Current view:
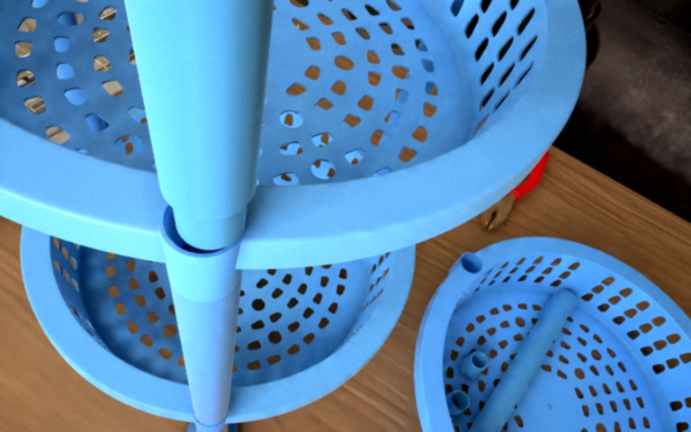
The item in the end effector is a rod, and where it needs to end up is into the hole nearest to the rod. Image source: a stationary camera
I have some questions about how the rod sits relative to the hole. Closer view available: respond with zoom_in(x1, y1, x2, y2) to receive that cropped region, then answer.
zoom_in(90, 30, 370, 310)
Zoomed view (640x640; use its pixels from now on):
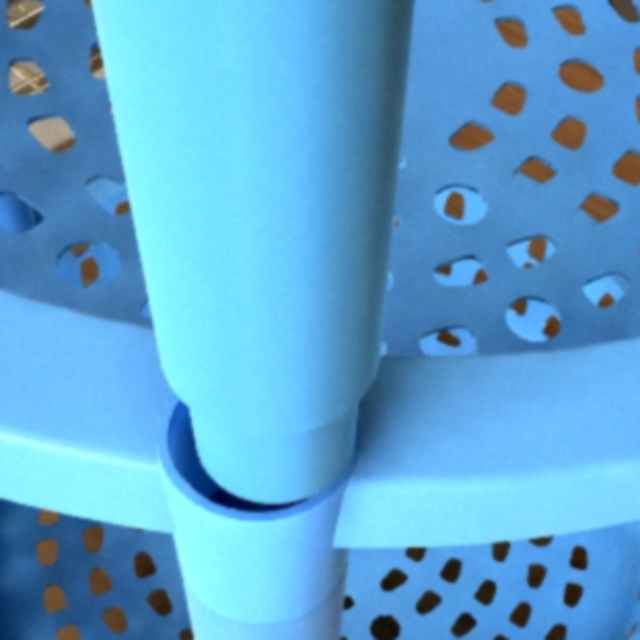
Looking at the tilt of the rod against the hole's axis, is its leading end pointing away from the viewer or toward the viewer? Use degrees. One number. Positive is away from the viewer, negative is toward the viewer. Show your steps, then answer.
Leading end at (276, 438)
50 mm back along its center line: (262, 109)
If it were straight, that would be at (271, 104)
The difference has a component of 5.8 px toward the viewer
At about 9.35 px/mm, that's 5.8 / 9.35 = 0.6 mm
Its top leans asin(0.6 / 50) = 1° that way, so its leading end points away from the viewer
=> 1
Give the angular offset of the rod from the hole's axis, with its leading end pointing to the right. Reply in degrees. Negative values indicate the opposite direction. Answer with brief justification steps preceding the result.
Leading end at (276, 438)
50 mm back along its center line: (262, 109)
If it were straight, that would be at (271, 104)
The difference has a component of 9.0 px to the left
At about 13.52 px/mm, that's 9.0 / 13.52 = 0.7 mm
Its top leans asin(0.7 / 50) = 1° that way, so its leading end points to the right
=> 1
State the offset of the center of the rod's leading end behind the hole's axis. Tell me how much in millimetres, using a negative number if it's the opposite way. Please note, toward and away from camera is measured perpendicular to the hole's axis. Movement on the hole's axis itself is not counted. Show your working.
Leading end at (276, 438), hole at (260, 434)
Gap along the axis ≈ 1.4 mm
Pushed straight in, it lands at (276, 444)
Its miss has a component of 11.0 px toward the viewer
Scale that way ≈ 7.58 px/mm
Offset = 11.0 / 7.58 = 1.5 mm
=> -1.5
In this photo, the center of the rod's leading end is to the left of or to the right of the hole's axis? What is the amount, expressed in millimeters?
right, 1.7 mm
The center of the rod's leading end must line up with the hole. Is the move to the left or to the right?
left
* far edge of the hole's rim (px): (258, 362)
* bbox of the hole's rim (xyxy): [170, 363, 347, 509]
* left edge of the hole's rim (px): (169, 436)
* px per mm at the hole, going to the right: 9.2
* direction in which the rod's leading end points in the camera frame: [-0.20, 0.51, 0.84]
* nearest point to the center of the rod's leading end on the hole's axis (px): (260, 427)
